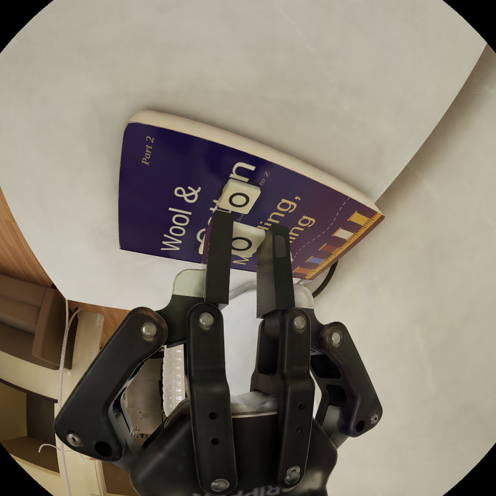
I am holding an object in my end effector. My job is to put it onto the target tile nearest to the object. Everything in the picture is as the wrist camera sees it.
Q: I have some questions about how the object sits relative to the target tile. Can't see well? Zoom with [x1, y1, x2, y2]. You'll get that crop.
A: [190, 160, 300, 270]
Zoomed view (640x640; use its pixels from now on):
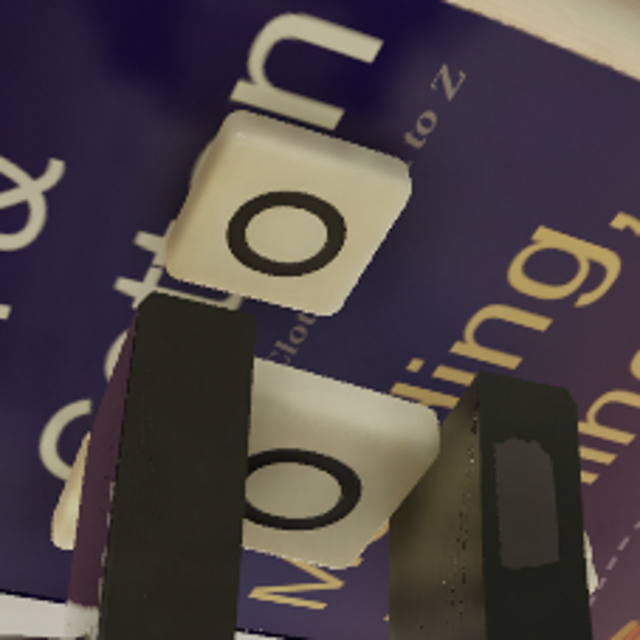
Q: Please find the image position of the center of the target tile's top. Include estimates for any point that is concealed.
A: [287, 234]
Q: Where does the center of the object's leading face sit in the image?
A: [291, 451]
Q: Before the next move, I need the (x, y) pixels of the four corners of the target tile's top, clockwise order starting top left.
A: [232, 130], [421, 188], [335, 324], [159, 280]
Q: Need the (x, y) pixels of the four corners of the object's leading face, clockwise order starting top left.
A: [226, 346], [444, 409], [346, 538], [149, 490]
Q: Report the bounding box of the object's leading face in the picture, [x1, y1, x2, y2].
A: [149, 346, 444, 538]
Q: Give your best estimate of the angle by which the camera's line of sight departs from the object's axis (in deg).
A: 50
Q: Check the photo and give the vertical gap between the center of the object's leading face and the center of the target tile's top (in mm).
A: 25
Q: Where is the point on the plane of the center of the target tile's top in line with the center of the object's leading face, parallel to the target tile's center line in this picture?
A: [269, 255]
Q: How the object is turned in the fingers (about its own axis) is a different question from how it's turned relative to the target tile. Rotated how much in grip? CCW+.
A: -5°
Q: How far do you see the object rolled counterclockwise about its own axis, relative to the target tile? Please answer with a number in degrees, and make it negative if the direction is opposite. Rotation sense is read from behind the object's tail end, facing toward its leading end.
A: 0
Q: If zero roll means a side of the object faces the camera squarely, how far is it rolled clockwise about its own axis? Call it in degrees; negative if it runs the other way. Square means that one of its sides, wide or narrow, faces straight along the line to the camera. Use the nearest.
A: 24
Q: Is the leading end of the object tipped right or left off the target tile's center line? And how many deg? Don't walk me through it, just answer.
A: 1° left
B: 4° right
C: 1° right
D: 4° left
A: B
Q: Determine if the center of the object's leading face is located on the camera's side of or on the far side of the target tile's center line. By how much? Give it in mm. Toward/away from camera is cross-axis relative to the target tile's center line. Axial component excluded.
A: 2 mm to the far side
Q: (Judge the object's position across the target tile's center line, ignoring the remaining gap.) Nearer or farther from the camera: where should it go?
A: nearer
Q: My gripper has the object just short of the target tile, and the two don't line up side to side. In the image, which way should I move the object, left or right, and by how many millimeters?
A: Right, 2 mm
